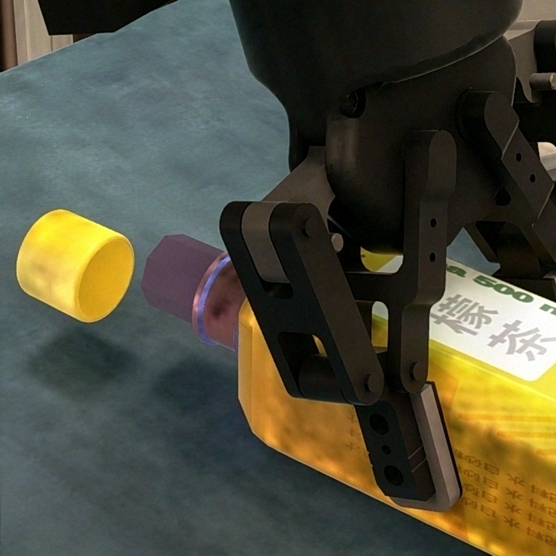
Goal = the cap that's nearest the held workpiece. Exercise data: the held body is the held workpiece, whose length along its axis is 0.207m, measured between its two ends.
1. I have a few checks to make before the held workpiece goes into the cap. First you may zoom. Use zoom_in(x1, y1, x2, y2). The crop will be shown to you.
zoom_in(10, 130, 270, 390)
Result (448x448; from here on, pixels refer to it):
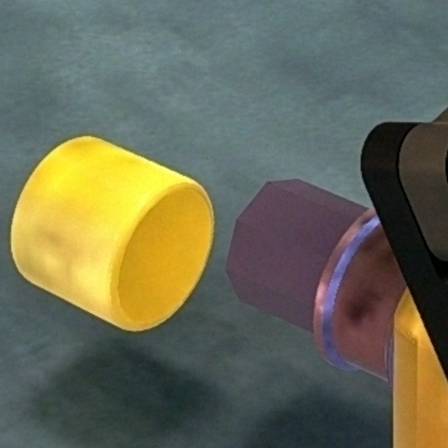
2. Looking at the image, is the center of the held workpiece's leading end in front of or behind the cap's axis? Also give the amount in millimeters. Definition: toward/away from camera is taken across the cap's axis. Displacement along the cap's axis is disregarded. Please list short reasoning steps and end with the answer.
Leading end at (267, 238), cap at (164, 257)
Gap along the axis ≈ 11.9 mm
Pushed straight in, it lands at (217, 215)
Its miss has a component of 29.4 px away from the viewer
Scale that way ≈ 2.99 px/mm
Offset = 29.4 / 2.99 = 9.8 mm
So: 9.8 mm behind
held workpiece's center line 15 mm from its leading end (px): (332, 267)
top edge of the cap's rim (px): (195, 192)
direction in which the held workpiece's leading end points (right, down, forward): [-0.80, -0.35, 0.49]
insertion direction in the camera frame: [-0.80, -0.36, 0.48]
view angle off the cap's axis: 57°
